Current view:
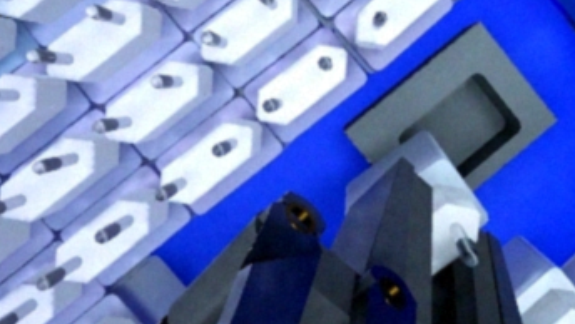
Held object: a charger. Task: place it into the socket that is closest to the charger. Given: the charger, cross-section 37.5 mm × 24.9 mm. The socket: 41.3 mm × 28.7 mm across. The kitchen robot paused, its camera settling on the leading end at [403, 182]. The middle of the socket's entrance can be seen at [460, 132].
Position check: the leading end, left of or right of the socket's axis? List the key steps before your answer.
Leading end at [403, 182], socket at [460, 132]
Gap along the axis ≈ 2.8 mm
Pushed straight in, it lands at [402, 181]
Its miss has a component of 57.6 px left
Scale that way ≈ 2.61 px/mm
Offset = 57.6 / 2.61 = 22.1 mm
=> Left
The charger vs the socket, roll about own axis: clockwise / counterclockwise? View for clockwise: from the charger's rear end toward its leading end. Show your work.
Across its leading end, its midline runs from [362, 212] to [444, 153]
Matched to the socket, that would run from [364, 213] to [443, 151]
So it's rolled about 3° clockwise
=> Clockwise
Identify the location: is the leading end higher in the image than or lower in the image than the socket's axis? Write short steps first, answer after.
Leading end at [403, 182], socket at [460, 132]
Gap along the axis ≈ 2.8 mm
Pushed straight in, it lands at [402, 181]
Its miss has a component of 47.8 px down in the image
Scale that way ≈ 2.64 px/mm
Offset = 47.8 / 2.64 = 18.1 mm
=> Lower
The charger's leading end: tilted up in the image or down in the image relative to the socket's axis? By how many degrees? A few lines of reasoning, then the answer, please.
Leading end at [403, 182]
50 mm back along its center line: [420, 235]
If it were straight, that would be at [423, 214]
The difference has a component of 20.8 px down in the image
At about 3.56 px/mm, that's 20.8 / 3.56 = 5.8 mm
Its rear end leans asin(5.8 / 50) = 7° that way, so its leading end points up in the image
=> Up, 7°
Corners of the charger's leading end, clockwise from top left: [343, 186], [425, 126], [463, 179], [382, 237]
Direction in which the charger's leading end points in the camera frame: [-0.07, -0.13, 0.99]
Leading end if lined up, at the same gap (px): [462, 133]
